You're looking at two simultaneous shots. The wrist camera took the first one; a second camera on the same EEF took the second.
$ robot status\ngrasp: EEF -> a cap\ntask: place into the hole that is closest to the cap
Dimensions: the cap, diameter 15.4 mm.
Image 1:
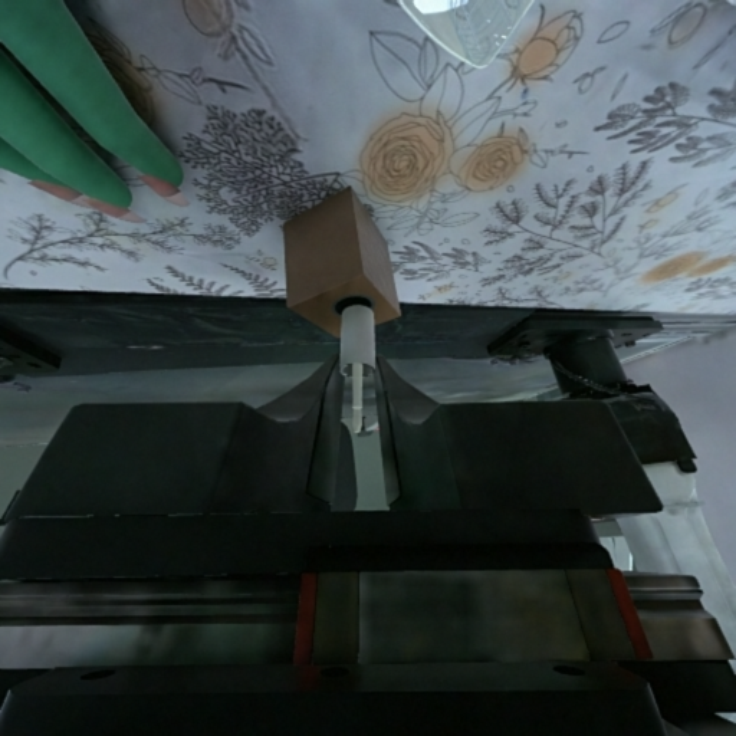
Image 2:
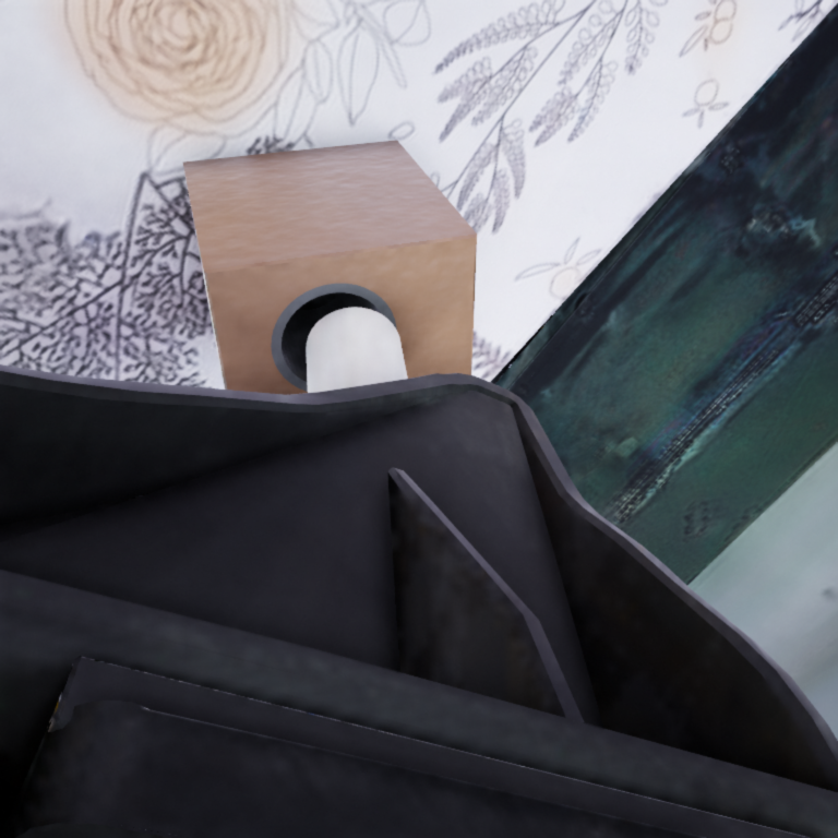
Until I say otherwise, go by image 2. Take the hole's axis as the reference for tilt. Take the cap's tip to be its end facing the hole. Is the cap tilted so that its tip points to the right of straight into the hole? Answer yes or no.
yes
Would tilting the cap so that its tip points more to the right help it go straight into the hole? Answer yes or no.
no
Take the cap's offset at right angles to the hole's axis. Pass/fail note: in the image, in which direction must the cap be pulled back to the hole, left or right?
Left
